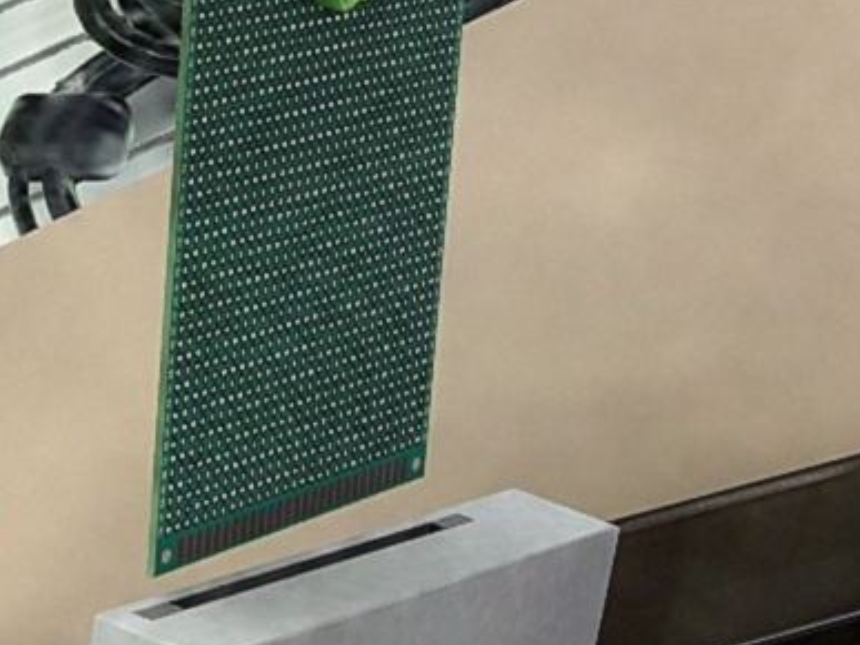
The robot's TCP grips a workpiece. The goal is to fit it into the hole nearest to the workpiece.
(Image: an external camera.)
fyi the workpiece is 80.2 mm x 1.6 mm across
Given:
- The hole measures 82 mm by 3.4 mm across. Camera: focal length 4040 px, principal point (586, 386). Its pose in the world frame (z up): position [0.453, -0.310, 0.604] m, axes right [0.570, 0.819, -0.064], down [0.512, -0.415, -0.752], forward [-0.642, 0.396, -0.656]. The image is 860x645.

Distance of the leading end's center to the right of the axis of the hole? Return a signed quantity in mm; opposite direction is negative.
-5.2

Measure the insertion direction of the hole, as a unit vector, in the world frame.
[0.20, -0.44, -0.87]

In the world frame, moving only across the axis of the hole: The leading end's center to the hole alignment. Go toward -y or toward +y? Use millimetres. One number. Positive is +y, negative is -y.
1.9

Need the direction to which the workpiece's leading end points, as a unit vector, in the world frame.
[0.25, -0.36, -0.90]

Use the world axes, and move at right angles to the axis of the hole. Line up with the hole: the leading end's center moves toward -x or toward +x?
+x

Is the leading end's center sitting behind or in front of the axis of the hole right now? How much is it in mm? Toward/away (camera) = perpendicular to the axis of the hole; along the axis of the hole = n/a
4.2 mm behind

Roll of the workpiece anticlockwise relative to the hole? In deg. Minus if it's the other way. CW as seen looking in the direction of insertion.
-2

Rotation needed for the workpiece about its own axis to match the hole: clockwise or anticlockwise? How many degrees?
2° anticlockwise

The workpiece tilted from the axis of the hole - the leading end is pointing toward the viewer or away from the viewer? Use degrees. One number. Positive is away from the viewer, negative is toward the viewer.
1

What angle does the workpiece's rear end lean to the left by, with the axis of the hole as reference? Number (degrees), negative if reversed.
6

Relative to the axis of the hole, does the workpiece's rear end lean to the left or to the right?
left

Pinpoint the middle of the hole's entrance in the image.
(314, 563)

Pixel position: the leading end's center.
(291, 524)

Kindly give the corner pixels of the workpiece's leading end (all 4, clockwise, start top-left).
(146, 576), (417, 475), (424, 477), (153, 578)

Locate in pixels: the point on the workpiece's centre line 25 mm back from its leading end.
(301, 390)

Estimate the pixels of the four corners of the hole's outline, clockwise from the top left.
(168, 602), (431, 522), (446, 528), (185, 609)

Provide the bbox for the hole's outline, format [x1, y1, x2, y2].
[168, 522, 446, 609]

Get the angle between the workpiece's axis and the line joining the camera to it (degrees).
71

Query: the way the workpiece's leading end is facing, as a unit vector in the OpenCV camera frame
[-0.09, 0.95, 0.29]

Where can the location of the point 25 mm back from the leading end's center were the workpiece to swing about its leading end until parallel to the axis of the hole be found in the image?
(316, 391)

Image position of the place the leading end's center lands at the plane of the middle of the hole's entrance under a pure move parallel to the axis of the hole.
(286, 550)

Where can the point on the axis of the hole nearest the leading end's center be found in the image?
(319, 537)
